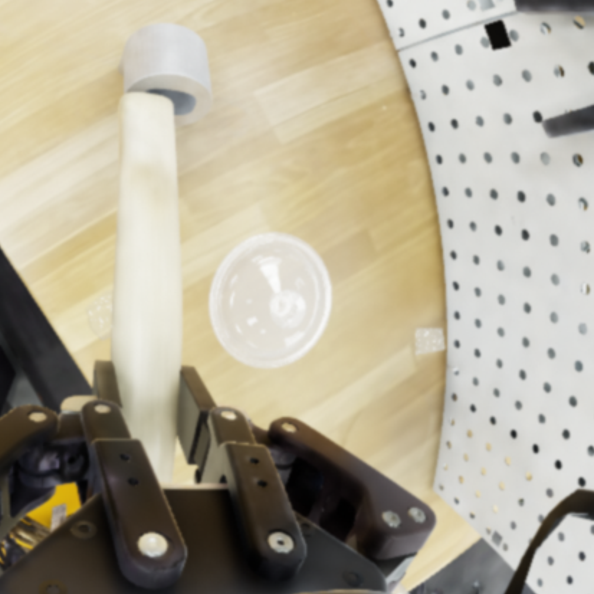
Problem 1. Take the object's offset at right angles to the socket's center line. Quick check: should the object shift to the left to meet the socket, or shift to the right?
It should shift to the right.

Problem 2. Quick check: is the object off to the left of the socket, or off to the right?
It's off to the left.

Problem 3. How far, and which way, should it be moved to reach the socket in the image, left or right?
11 mm right

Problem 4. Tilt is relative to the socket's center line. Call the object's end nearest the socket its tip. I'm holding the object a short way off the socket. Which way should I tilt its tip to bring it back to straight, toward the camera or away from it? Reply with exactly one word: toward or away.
toward

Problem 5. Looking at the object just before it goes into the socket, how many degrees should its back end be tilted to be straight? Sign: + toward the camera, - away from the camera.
-5°

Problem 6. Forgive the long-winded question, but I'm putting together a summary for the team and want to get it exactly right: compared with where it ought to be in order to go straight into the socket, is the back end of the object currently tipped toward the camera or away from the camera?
Toward
